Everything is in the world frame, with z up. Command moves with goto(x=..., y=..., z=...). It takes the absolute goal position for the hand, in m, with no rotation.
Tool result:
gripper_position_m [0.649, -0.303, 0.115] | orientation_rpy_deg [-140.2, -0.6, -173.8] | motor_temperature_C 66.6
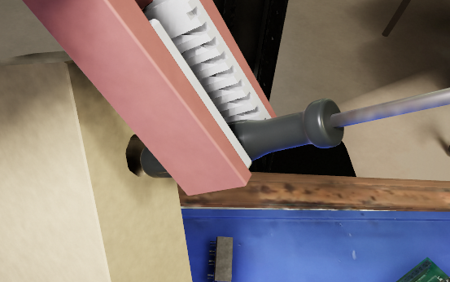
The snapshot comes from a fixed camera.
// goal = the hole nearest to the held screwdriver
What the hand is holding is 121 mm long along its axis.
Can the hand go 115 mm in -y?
goto(x=0.649, y=-0.418, z=0.115)
